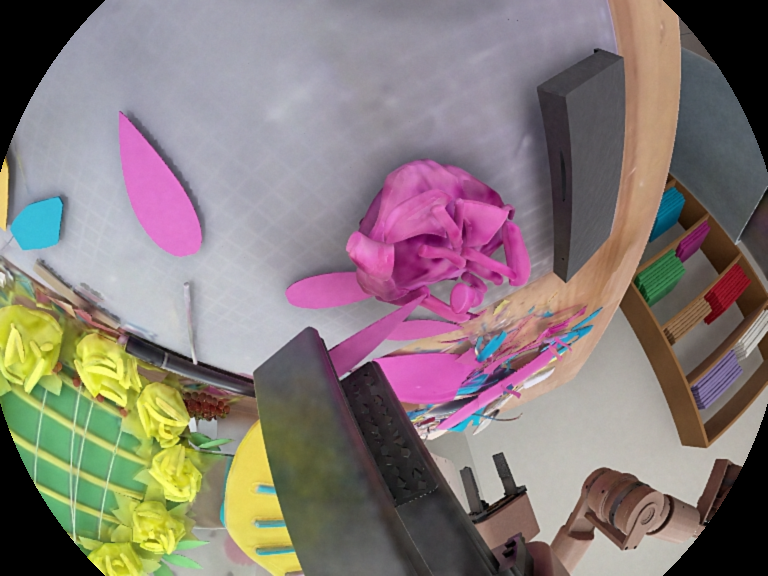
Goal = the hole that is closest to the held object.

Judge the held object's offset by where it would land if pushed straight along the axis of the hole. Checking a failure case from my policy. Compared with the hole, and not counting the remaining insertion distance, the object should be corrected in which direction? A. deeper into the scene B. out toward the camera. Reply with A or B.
A

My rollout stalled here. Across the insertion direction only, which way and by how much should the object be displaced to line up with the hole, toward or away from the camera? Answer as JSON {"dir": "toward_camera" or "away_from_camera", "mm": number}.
{"dir": "away_from_camera", "mm": 5}
